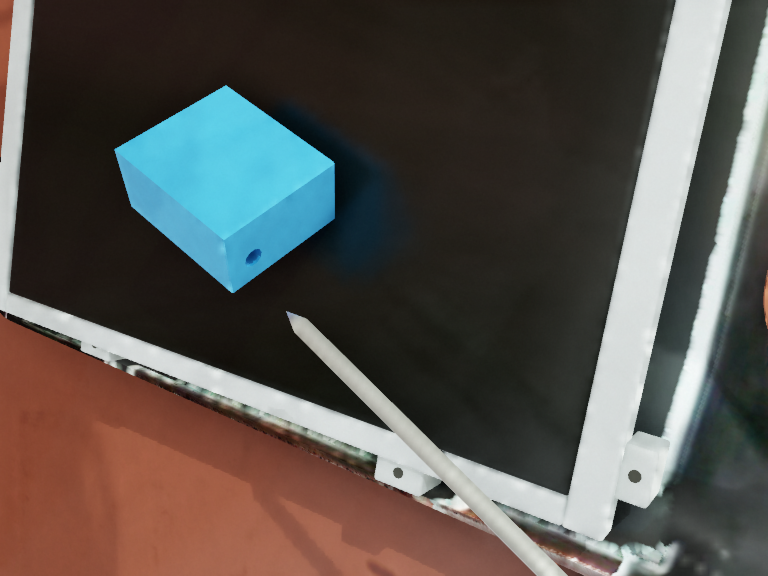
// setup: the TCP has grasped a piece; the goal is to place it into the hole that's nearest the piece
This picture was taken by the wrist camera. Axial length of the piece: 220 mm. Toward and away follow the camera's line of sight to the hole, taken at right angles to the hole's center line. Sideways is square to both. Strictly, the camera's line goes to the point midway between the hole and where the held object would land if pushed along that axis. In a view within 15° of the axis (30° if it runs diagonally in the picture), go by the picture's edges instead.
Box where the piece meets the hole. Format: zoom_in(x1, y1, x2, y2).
zoom_in(150, 160, 370, 380)
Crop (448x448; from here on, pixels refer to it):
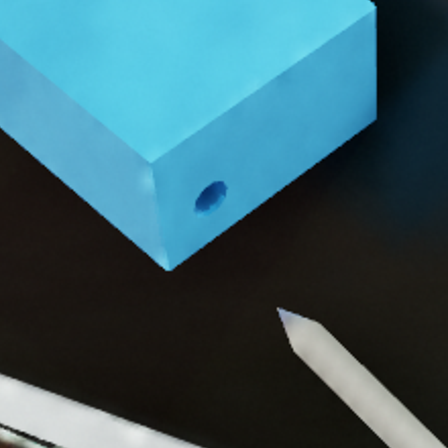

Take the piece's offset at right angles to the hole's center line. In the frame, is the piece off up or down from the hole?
down

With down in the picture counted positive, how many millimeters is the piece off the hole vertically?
5.3 mm

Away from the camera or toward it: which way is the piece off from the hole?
toward

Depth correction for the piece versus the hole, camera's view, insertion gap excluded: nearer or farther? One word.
farther

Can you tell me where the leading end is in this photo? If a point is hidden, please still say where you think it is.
[276, 307]

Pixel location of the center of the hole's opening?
[210, 199]

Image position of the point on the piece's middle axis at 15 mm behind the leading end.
[355, 385]

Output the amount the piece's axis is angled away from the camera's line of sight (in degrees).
64°

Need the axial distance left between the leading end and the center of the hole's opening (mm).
20.4 mm

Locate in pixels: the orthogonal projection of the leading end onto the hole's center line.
[316, 286]

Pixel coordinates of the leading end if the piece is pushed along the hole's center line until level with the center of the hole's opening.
[170, 217]
